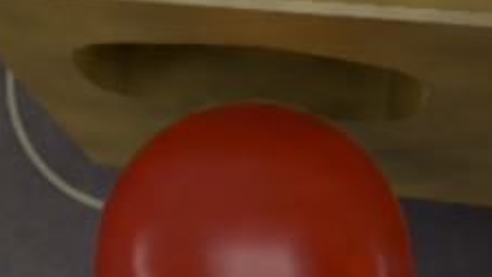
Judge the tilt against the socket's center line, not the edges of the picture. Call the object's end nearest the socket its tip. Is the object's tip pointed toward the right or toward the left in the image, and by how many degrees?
Toward the left, 12°
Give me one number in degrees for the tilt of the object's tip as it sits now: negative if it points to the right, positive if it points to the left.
+12°
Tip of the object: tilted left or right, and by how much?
Left by 12°
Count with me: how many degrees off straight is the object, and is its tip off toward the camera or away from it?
2 degrees, toward the camera.
